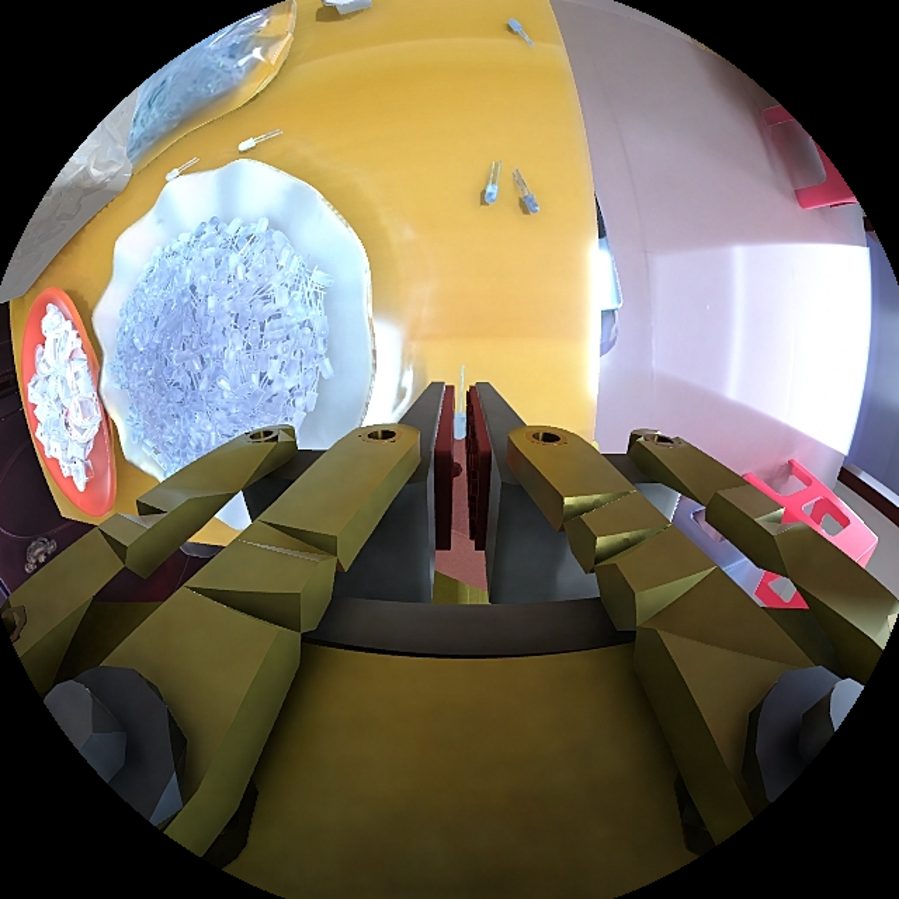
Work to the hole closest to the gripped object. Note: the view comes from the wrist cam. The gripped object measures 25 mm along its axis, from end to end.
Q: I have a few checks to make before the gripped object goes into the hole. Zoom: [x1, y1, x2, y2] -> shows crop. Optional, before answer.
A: [340, 320, 540, 520]
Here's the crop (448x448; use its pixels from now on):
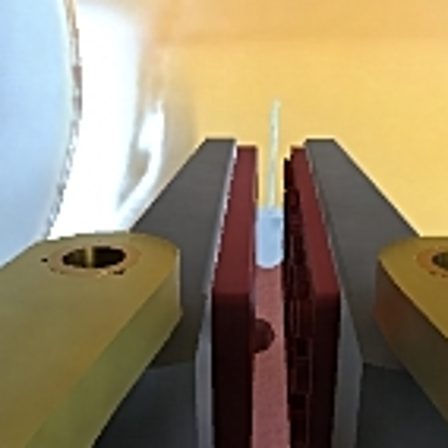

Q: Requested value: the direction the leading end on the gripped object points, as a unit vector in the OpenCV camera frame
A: [-0.03, 0.92, 0.39]

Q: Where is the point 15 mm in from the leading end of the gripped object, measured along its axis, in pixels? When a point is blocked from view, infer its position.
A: [271, 168]

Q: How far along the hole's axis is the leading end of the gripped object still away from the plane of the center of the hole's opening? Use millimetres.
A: 11.2 mm

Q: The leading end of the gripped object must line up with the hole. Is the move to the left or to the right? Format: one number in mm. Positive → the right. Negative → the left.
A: -1.9

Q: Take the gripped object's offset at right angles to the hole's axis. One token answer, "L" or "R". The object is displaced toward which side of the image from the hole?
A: R

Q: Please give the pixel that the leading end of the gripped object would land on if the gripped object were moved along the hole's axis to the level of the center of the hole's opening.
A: [263, 315]

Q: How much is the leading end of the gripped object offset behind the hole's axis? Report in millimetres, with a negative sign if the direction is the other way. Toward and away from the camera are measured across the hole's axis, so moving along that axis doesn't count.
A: 4.1

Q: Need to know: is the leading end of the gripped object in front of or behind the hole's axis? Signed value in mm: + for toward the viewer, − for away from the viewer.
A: -4.1

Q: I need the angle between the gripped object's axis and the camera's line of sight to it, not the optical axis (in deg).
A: 69°

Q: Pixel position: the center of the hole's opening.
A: [250, 334]

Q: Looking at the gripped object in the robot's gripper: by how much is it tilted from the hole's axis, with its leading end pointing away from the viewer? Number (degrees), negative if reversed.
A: -24

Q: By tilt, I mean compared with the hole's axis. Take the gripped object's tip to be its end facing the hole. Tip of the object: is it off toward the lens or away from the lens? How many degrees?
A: Toward the lens, 24°

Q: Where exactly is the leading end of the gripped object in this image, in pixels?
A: [267, 266]
